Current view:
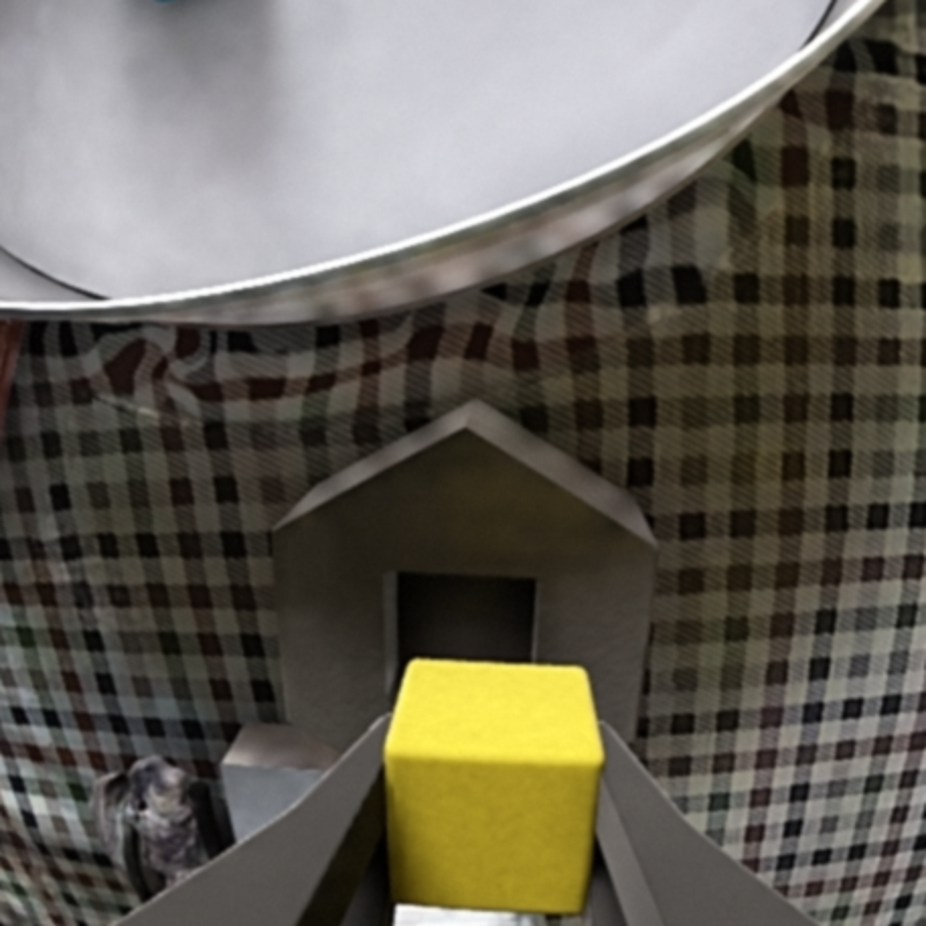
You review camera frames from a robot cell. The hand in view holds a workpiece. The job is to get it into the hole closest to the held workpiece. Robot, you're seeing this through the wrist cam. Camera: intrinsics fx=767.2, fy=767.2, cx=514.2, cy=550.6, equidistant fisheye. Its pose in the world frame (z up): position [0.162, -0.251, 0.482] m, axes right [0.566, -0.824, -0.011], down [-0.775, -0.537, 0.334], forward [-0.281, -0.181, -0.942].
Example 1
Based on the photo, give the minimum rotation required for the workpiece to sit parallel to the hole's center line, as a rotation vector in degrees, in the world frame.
[2, -3, 0]
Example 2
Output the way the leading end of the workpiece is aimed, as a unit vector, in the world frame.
[-0.05, -0.03, -1.00]
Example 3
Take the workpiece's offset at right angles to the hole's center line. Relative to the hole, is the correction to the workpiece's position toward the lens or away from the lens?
Away from the lens
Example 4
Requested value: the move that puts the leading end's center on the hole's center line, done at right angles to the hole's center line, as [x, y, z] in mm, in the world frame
[-5.2, 6.3, 0.0]
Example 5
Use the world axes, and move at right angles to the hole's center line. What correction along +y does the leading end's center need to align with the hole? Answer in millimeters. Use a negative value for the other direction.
6.3
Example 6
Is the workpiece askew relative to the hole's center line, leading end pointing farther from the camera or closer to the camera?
Farther
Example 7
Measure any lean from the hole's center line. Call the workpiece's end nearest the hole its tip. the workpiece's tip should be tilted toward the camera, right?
yes
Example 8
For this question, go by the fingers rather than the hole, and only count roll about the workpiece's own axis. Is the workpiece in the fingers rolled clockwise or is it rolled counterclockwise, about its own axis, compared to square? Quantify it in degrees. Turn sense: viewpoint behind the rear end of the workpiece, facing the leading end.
1° clockwise
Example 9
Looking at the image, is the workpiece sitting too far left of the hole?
No
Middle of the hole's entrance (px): [459, 644]
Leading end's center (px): [494, 737]
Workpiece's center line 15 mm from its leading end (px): [491, 789]
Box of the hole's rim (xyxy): [383, 570, 540, 712]
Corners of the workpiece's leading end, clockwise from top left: [408, 655], [587, 664], [572, 809], [410, 801]
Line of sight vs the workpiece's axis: 30°
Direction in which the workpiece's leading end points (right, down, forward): [0.01, -0.28, 0.96]
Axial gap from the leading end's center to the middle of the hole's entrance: 34.8 mm
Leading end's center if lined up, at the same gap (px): [443, 740]
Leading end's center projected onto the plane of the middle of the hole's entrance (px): [500, 641]
